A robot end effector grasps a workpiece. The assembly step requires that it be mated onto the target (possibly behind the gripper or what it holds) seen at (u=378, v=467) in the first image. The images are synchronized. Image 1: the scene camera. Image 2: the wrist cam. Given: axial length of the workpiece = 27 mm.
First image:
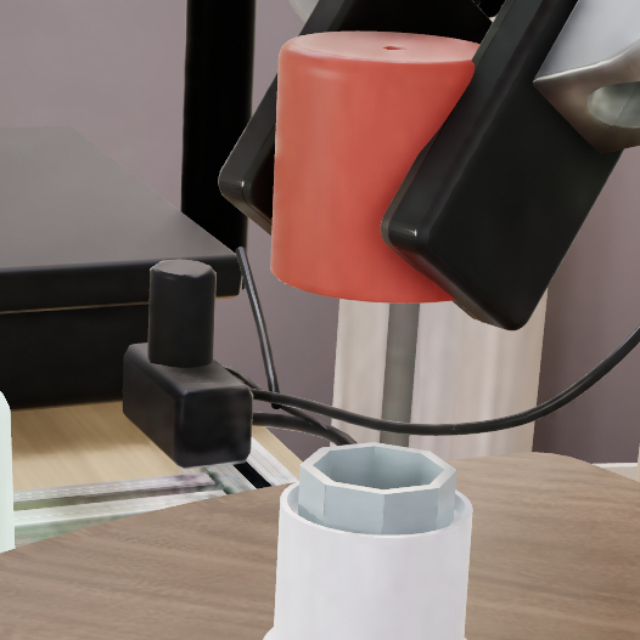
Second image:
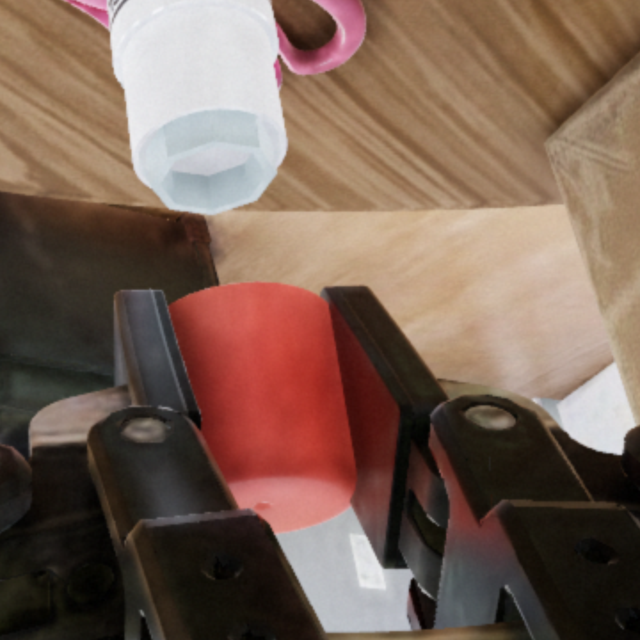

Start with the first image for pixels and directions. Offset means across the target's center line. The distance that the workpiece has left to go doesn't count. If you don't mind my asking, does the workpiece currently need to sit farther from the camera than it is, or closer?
farther
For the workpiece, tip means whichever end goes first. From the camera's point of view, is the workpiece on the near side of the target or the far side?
The near side.
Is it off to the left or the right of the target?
left
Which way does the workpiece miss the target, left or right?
left
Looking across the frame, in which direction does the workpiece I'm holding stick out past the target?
To the left.
